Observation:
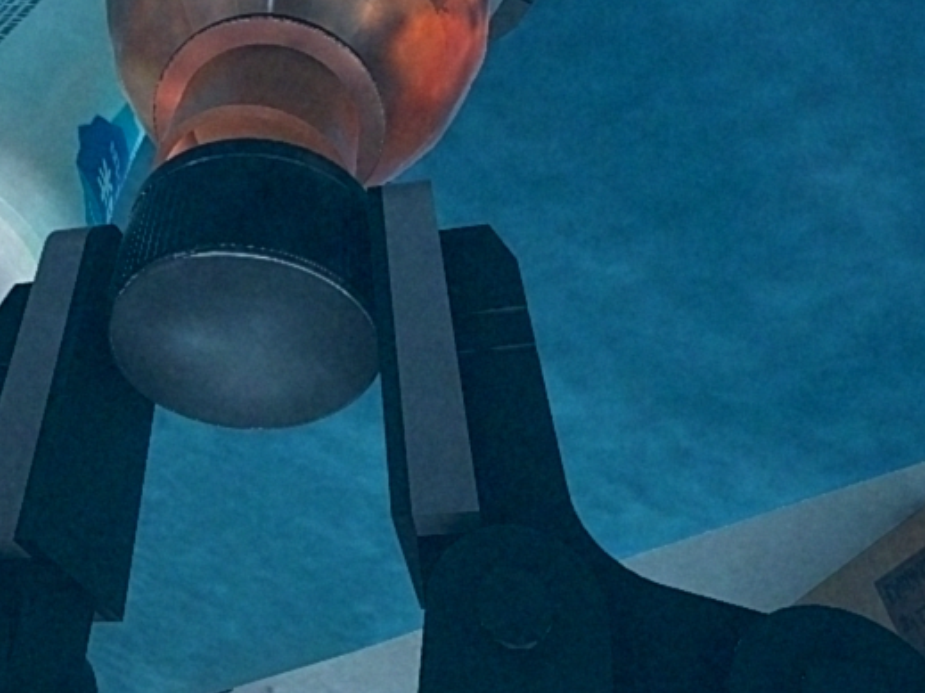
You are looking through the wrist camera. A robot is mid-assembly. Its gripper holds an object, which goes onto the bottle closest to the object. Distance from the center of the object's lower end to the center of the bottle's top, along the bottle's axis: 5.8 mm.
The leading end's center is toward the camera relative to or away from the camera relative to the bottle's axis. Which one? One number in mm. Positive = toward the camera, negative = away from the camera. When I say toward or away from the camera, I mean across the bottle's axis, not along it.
-2
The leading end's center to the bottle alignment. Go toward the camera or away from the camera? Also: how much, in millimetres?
toward, 2 mm
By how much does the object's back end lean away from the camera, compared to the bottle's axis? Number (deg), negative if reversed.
5
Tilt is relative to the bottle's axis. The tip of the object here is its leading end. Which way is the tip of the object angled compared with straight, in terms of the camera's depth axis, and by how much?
Toward the camera, 5°
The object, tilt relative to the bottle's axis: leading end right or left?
left
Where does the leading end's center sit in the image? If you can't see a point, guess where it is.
[254, 238]
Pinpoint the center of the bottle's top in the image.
[250, 195]
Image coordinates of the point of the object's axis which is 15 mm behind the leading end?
[244, 336]
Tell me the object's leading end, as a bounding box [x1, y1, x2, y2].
[129, 137, 381, 322]
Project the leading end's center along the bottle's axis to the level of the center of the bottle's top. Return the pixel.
[261, 210]
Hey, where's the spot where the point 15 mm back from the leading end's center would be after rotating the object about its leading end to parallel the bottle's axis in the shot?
[234, 325]
